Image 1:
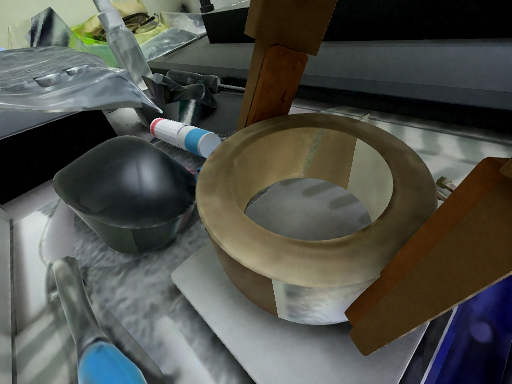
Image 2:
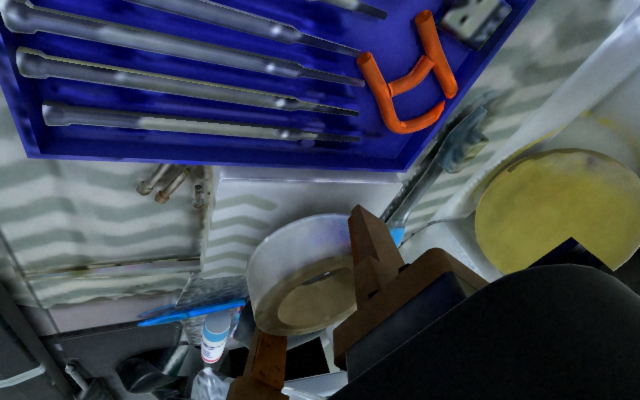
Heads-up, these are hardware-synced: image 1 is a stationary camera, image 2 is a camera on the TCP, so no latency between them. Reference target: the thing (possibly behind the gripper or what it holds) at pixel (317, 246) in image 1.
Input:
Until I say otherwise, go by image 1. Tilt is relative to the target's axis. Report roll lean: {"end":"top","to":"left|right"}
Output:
{"end":"top","to":"right"}
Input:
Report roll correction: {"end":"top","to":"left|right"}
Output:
{"end":"top","to":"left"}
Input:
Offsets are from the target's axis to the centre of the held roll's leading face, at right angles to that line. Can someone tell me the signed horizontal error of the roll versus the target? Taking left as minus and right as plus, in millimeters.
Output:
-2.6 mm
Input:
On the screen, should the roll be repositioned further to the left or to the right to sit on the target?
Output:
It should be repositioned further to the right.
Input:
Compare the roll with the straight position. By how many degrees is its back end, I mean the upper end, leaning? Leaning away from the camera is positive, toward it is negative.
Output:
-4°
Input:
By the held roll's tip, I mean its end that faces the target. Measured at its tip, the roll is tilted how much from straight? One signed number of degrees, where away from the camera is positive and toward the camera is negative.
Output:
+4°
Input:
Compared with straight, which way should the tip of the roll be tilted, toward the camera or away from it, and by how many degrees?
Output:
Toward the camera, 4°
